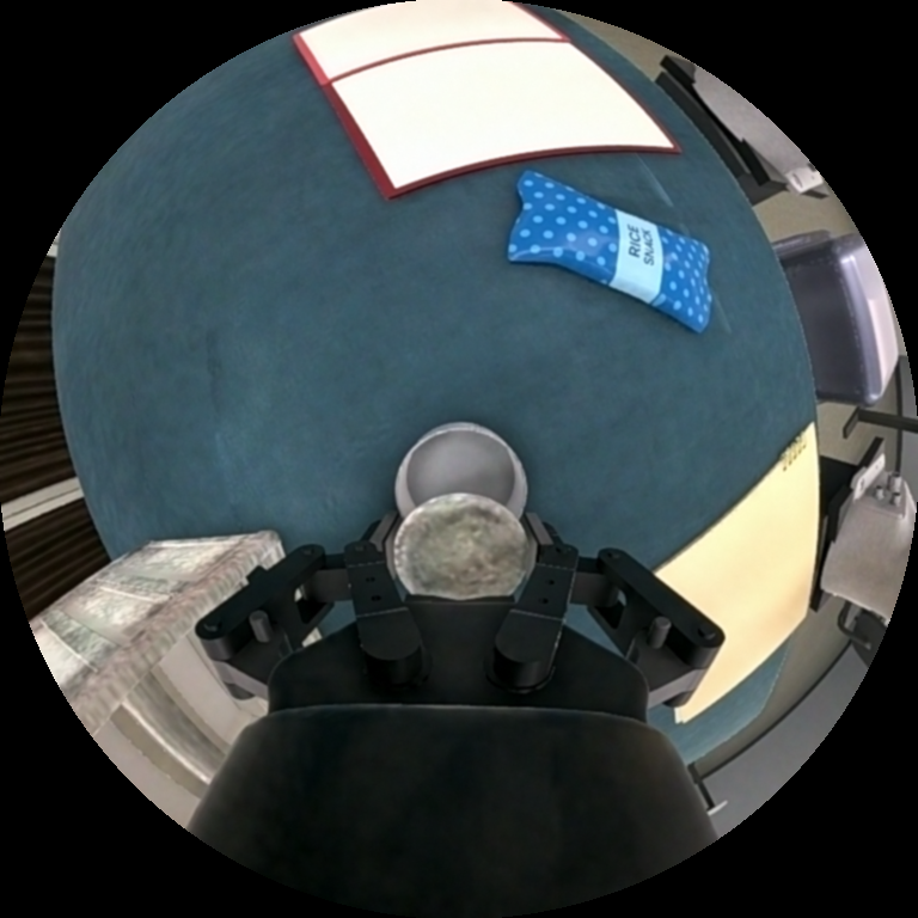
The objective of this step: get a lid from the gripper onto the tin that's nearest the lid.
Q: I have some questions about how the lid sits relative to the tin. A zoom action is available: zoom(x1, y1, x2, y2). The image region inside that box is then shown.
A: zoom(270, 340, 650, 720)
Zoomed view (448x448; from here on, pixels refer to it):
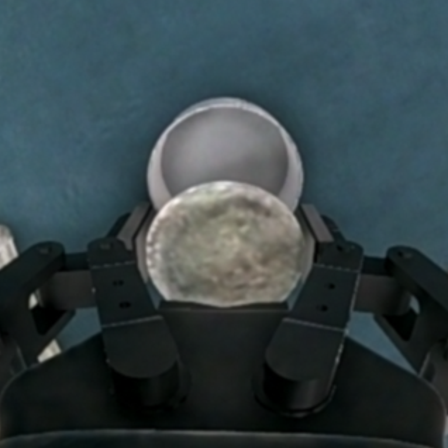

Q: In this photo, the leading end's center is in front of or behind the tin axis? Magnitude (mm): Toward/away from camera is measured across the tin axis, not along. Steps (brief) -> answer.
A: Leading end at (225, 256), tin at (225, 182)
Gap along the axis ≈ 8.0 mm
Pushed straight on, it lands at (224, 246)
Its miss has a component of 64.0 px away from the viewer
Scale that way ≈ 2.45 px/mm
Offset = 64.0 / 2.45 = 26.1 mm
So: Behind, 26.1 mm
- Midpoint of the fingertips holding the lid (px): (225, 228)
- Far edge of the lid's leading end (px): (226, 318)
